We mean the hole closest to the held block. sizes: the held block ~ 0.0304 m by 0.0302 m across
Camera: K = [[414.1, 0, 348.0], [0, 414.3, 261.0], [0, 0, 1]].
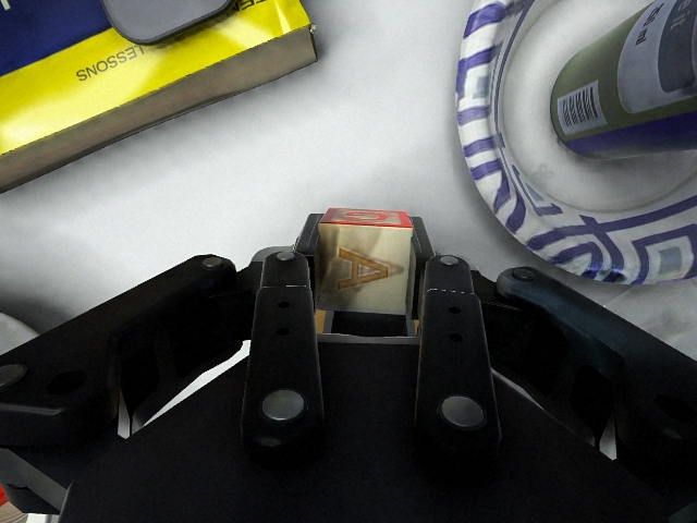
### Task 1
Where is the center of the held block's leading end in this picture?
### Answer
(362, 297)
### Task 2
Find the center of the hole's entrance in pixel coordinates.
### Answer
(369, 335)
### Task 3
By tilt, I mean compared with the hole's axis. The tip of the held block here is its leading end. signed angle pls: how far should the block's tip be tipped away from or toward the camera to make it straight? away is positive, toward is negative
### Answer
+15°
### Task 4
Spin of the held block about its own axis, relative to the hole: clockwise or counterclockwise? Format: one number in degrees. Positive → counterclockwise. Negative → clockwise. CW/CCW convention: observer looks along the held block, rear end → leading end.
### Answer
-1
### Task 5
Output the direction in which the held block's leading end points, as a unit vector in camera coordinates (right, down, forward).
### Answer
[-0.04, 0.96, 0.29]
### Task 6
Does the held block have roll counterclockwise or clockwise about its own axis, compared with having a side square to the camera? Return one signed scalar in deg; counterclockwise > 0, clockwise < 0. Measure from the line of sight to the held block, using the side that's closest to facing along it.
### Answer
-1
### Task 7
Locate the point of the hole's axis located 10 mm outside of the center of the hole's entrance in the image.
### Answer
(371, 316)
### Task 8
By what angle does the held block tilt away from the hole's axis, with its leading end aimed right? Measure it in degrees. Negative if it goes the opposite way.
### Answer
+1
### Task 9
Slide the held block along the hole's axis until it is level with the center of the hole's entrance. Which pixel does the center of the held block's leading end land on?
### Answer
(359, 338)
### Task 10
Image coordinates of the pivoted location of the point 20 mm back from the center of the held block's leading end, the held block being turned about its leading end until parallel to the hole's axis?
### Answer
(365, 250)
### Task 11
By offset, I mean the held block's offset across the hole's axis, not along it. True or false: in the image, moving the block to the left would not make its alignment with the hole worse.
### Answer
False
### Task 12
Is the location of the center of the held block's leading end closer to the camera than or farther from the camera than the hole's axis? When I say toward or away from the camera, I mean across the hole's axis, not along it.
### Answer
closer
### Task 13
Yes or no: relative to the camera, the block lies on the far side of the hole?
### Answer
No
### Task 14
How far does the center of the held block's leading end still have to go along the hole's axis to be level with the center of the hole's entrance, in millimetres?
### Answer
20.7 mm
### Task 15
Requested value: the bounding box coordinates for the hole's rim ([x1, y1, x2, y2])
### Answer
[327, 309, 410, 366]
